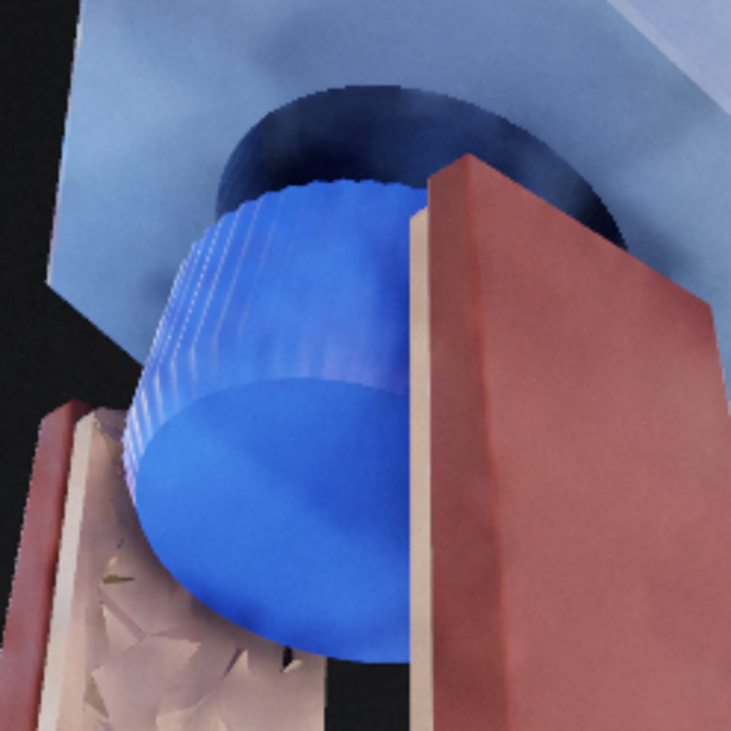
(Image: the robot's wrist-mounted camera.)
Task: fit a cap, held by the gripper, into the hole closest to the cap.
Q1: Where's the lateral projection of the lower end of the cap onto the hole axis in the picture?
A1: (398, 315)

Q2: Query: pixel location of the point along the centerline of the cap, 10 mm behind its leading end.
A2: (357, 454)

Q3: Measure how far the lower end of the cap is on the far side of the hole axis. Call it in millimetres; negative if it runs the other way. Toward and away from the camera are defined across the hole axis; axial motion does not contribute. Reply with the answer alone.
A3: 3

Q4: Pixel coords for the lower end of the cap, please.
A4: (383, 343)

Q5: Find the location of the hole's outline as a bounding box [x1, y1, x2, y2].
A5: [217, 86, 635, 425]

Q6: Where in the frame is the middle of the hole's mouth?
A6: (420, 262)

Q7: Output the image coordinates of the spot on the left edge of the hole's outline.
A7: (221, 173)

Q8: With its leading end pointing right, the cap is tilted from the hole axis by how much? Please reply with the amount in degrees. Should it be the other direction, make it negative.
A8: -7.7

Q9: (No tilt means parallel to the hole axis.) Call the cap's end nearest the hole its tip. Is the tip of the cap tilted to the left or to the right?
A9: The tip is tilted to the left.

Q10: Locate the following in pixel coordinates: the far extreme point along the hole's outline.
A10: (361, 399)

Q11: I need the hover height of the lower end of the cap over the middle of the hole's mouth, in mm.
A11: 5

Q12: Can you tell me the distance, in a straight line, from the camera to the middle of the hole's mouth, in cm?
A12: 15.6 cm

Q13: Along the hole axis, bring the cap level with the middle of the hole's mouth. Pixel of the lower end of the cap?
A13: (406, 290)

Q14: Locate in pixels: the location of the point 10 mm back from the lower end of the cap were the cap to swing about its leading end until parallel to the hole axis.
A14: (338, 447)

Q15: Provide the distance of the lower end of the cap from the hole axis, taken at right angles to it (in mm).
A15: 3
